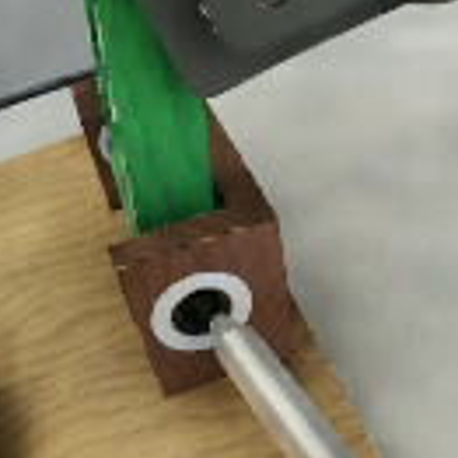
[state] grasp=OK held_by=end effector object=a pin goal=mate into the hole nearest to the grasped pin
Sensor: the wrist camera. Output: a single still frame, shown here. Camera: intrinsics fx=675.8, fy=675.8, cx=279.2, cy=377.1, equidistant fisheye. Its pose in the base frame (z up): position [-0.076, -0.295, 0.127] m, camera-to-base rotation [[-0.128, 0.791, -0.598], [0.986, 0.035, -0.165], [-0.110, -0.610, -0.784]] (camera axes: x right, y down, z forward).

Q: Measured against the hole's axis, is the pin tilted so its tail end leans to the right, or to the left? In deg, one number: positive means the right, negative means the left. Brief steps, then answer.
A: Leading end at (218, 320)
30 mm back along its center line: (294, 423)
If it were straight, that would be at (268, 436)
The difference has a component of 30.0 px to the right
At about 5.75 px/mm, that's 30.0 / 5.75 = 5.2 mm
Its tail end leans asin(5.2 / 30) = 10° that way, so its leading end points to the left
Answer: 10
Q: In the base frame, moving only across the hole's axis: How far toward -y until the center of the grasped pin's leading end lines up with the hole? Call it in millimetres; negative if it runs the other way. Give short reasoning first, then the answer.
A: Move to the right ≈ -2.5 mm, along [-0.46, 0.88, 0.09]
Move away from the viewer ≈ -1.1 mm, along [-0.05, 0.07, -1.00]
y: -2.5 × 0.88 + -1.1 × 0.07 = -2.3 mm
Answer: 2.3
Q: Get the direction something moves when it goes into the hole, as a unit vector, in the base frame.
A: [-0.89, -0.46, 0.01]
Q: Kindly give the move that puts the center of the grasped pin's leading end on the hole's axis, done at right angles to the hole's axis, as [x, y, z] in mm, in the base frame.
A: [1.2, -2.3, 0.9]
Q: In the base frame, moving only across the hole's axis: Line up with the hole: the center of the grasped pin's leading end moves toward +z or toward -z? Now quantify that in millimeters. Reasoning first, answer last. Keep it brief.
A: Move to the right ≈ -2.5 mm, along [-0.46, 0.88, 0.09]
Move away from the viewer ≈ -1.1 mm, along [-0.05, 0.07, -1.00]
z: -2.5 × 0.09 + -1.1 × -1.0 = 0.9 mm
Answer: 0.9 mm +z
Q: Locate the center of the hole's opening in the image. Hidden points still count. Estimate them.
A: (201, 312)
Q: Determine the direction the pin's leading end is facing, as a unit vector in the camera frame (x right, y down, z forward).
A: [-0.50, -0.64, 0.58]
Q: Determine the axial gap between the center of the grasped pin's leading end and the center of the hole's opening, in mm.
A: 2.9
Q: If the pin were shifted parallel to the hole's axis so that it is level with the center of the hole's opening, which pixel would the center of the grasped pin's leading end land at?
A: (214, 311)
